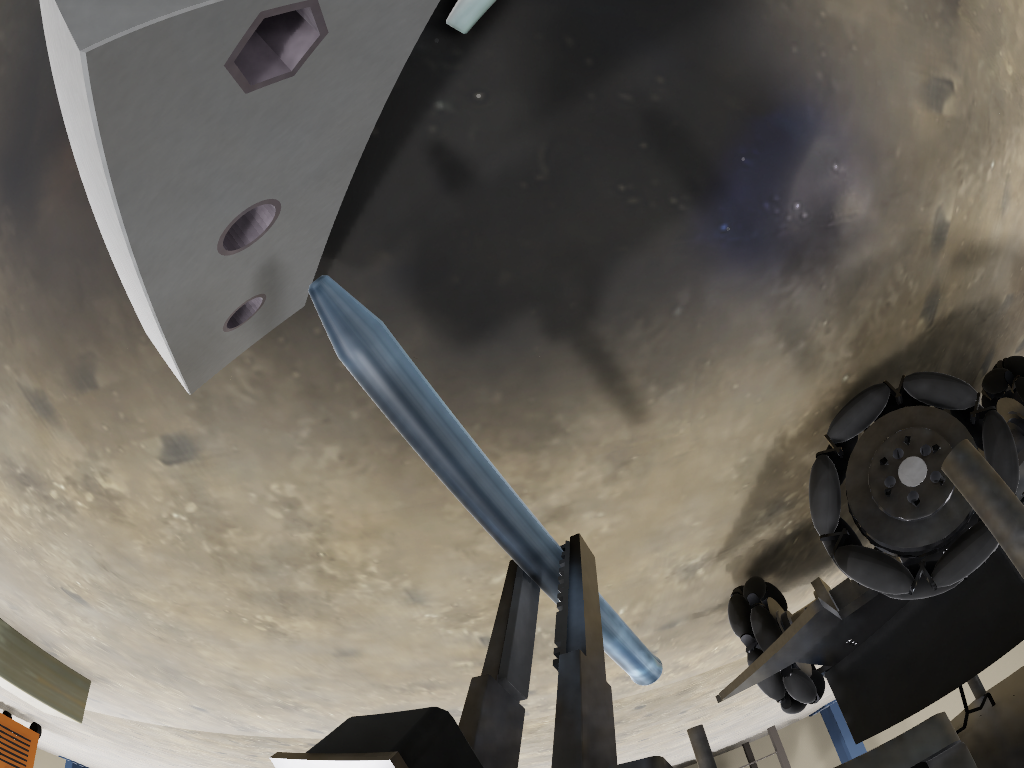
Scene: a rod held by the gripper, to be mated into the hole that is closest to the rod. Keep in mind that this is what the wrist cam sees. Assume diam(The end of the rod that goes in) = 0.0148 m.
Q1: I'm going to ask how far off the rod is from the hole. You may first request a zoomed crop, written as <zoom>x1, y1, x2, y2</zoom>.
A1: <zoom>210, 170, 500, 460</zoom>
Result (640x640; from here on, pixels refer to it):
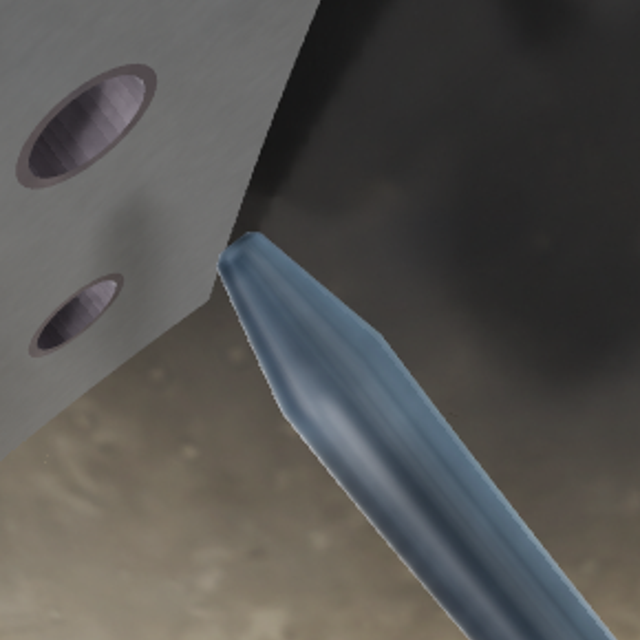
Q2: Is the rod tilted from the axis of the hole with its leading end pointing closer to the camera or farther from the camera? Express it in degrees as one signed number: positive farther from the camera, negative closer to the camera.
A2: -14
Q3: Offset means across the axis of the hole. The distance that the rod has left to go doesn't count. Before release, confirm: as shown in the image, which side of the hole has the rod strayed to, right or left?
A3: Right
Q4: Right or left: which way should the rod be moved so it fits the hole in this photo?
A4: left
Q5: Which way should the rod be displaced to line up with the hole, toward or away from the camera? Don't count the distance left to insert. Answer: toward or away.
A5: toward
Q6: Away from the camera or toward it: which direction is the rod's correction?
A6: Toward the camera.
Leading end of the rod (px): (233, 243)
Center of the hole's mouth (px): (87, 127)
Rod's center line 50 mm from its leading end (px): (483, 566)
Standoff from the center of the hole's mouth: 21 mm
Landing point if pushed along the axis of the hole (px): (129, 112)
